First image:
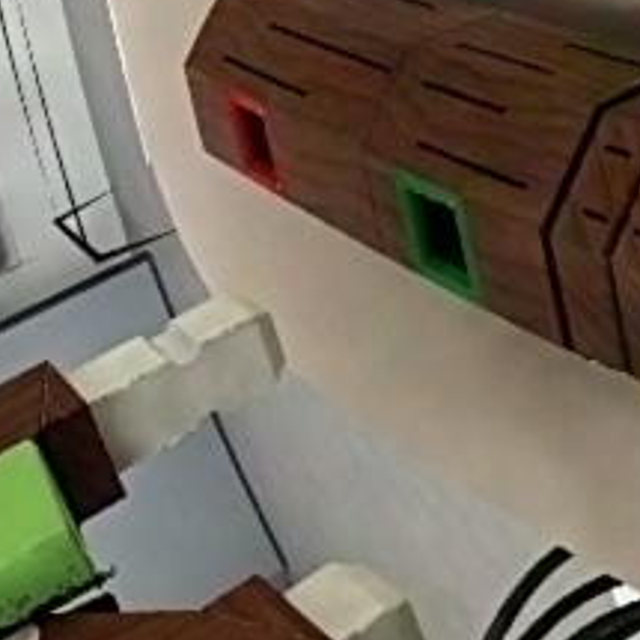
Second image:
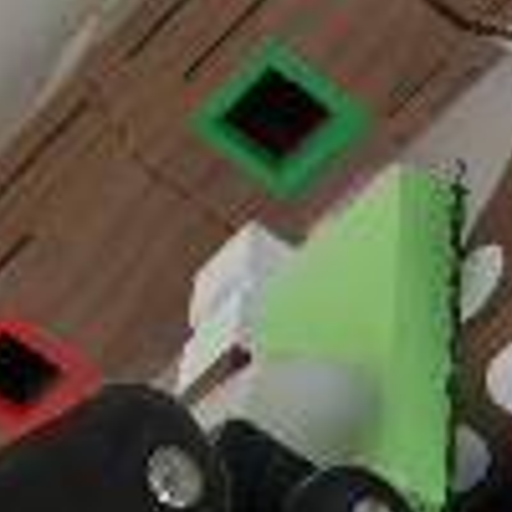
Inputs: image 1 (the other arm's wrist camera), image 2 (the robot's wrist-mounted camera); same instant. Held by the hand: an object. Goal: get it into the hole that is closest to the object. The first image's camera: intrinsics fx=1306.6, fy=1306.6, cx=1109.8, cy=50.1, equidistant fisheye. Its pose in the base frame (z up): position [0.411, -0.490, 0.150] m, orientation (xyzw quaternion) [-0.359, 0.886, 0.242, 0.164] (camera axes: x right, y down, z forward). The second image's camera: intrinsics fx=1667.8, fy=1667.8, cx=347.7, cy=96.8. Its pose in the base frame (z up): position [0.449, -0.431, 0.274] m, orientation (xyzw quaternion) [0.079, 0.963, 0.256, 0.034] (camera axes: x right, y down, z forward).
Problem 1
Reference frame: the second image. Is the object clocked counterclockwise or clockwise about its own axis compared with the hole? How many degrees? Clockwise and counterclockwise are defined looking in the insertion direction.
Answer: 1° counterclockwise
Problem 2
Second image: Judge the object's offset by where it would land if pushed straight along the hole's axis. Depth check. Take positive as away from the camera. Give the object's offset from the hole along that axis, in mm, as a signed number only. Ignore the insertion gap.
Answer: +2.1
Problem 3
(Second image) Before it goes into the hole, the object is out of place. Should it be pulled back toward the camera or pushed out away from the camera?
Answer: Pulled back
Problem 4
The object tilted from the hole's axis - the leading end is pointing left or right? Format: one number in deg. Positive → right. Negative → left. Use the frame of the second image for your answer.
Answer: 0
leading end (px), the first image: (266, 328)
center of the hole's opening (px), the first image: (436, 237)
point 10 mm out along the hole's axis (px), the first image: (389, 261)
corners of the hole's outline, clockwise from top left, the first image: (405, 188), (452, 210), (469, 286), (422, 262)
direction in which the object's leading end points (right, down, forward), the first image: [0.46, -0.31, 0.83]
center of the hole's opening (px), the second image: (275, 119)
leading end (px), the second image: (258, 257)
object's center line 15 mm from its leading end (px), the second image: (250, 323)
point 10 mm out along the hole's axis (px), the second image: (271, 153)
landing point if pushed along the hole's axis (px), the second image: (274, 130)
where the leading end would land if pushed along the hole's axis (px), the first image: (433, 241)
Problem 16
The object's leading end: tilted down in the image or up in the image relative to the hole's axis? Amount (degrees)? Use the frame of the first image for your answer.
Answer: 0°
